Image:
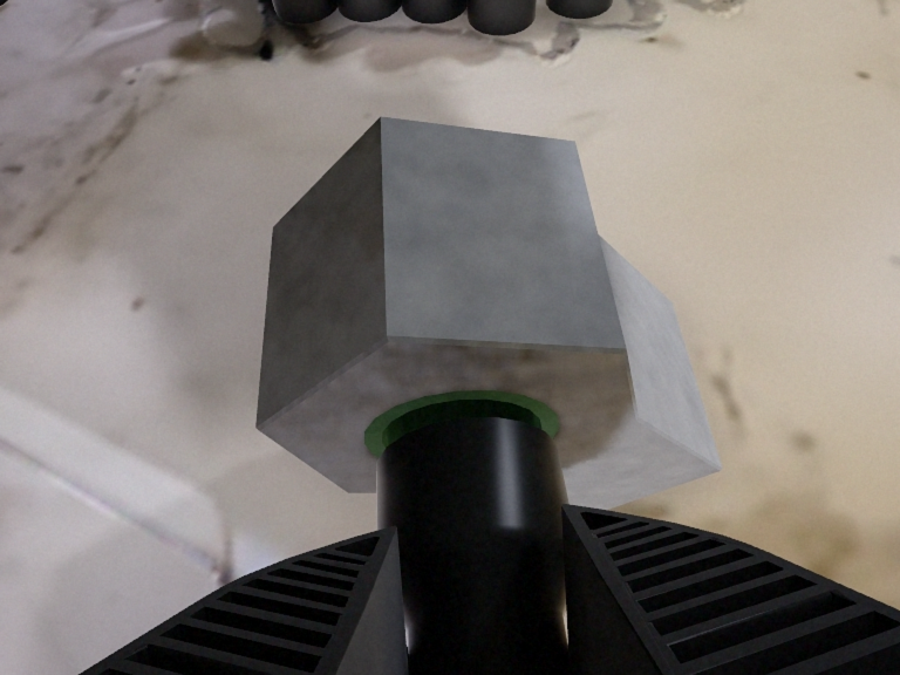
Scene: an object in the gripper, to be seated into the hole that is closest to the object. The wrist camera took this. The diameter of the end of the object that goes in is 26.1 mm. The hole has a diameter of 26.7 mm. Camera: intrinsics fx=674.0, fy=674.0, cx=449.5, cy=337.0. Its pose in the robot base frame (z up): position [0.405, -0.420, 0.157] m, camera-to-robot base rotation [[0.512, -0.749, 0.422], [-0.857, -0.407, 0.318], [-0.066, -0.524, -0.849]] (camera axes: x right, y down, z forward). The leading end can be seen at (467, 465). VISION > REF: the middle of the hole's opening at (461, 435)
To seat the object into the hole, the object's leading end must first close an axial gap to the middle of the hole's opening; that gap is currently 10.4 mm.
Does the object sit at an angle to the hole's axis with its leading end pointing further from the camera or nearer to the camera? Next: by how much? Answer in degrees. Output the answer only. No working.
further, 6 degrees
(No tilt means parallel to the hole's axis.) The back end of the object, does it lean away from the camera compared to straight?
No
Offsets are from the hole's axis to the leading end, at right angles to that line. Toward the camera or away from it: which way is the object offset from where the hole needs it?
Toward
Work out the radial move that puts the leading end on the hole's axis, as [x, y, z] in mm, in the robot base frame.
[-0.4, 0.5, -13.1]
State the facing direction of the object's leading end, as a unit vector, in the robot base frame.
[0.80, 0.59, -0.11]
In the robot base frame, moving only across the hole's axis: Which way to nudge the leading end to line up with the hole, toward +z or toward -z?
-z
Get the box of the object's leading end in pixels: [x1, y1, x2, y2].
[376, 417, 559, 505]
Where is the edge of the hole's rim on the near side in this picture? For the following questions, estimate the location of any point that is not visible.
(458, 399)
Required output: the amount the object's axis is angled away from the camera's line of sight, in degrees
63 degrees
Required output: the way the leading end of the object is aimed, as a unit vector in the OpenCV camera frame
[-0.08, -0.78, 0.62]
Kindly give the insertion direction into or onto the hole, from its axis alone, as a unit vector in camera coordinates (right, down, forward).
[-0.07, -0.85, 0.53]
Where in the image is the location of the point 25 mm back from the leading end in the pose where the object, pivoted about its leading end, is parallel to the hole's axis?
(485, 656)
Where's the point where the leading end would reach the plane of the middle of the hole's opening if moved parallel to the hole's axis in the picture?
(461, 400)
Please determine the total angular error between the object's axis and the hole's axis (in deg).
7 degrees
